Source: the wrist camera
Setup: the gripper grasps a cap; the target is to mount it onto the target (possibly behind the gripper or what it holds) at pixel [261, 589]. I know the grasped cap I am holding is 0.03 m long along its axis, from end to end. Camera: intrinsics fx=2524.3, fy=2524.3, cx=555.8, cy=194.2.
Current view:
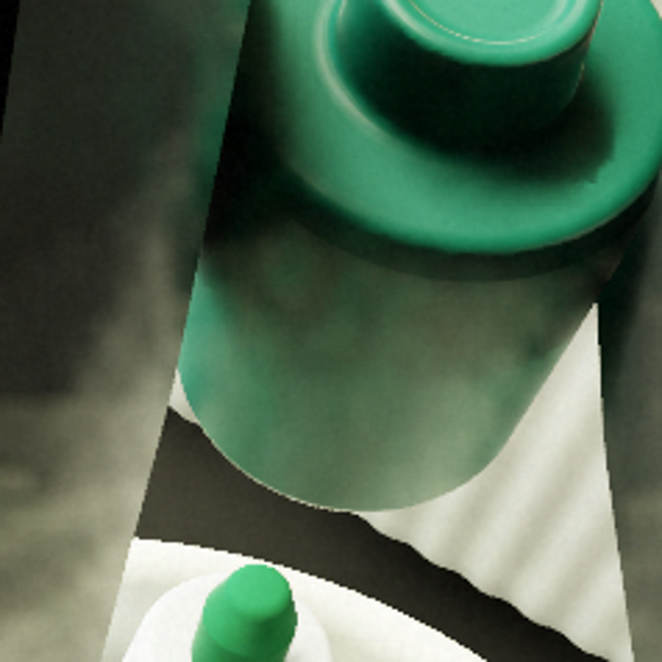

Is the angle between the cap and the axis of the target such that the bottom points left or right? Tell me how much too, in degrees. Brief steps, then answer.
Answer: Bottom at (352, 359)
20 mm back along its center line: (430, 109)
If it were straight, that would be at (455, 115)
The difference has a component of 25.1 px left
At about 24.09 px/mm, that's 25.1 / 24.09 = 1.0 mm
Its top leans asin(1.0 / 20) = 3° that way, so its bottom points right
So: Right, 3°
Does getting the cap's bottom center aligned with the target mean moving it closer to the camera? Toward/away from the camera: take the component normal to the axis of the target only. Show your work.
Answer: Bottom at (352, 359), target at (261, 589)
Gap along the axis ≈ 19.5 mm
Pushed straight on, it lands at (275, 543)
Its miss has a component of 47.8 px farther from the camera
Scale that way ≈ 16.73 px/mm
Offset = 47.8 / 16.73 = 2.9 mm
So: Yes
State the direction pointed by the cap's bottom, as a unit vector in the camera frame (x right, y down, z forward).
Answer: [-0.22, 0.57, 0.79]
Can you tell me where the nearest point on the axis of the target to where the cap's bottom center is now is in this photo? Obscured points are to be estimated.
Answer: (337, 408)
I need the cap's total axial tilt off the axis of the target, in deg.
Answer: 3°
